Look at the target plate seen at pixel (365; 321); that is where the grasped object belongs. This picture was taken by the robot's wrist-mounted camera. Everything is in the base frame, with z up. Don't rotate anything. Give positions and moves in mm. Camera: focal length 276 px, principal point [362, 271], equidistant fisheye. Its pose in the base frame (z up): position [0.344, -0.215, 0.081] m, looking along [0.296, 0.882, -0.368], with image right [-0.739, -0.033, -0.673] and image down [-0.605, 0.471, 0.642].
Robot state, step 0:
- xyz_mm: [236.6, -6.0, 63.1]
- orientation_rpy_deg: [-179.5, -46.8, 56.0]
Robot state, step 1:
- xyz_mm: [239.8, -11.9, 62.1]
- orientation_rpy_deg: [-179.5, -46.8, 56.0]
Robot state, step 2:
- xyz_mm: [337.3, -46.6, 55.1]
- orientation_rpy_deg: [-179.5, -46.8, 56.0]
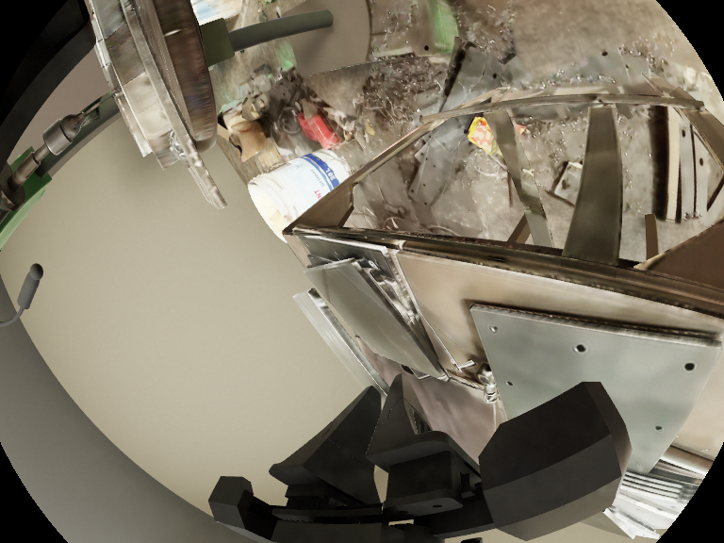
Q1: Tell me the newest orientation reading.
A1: [-179.5, -46.8, 56.0]
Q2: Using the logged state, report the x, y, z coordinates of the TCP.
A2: [337.3, -46.6, 55.1]
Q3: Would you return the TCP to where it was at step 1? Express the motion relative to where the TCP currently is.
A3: [-97.5, 34.7, 7.0]
